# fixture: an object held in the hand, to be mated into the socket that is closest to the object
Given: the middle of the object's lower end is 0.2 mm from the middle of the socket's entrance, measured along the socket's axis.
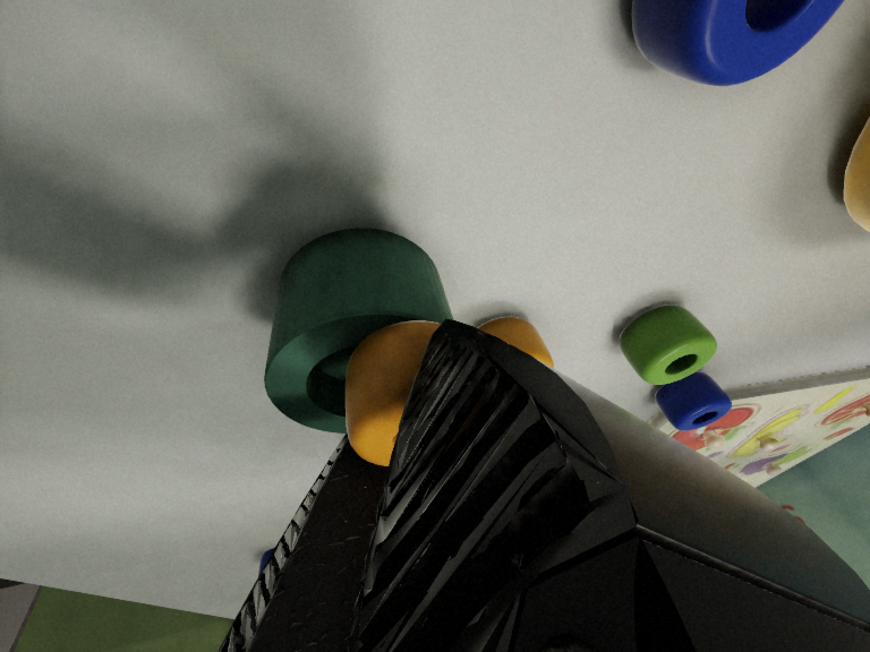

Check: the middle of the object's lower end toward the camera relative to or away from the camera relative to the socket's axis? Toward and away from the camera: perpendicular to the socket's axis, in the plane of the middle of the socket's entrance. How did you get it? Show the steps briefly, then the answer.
Leading end at (409,359), socket at (371,384)
Gap along the axis ≈ 0.2 mm
Pushed straight in, it lands at (409,358)
Its miss has a component of 19.9 px toward the camera
Scale that way ≈ 2.67 px/mm
Offset = 19.9 / 2.67 = 7.5 mm
Final answer: toward
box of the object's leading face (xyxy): [348, 316, 467, 393]
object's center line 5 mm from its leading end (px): (413,377)
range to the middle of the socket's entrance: 8.7 cm
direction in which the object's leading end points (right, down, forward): [-0.18, -0.72, 0.67]
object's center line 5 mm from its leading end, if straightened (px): (413,377)
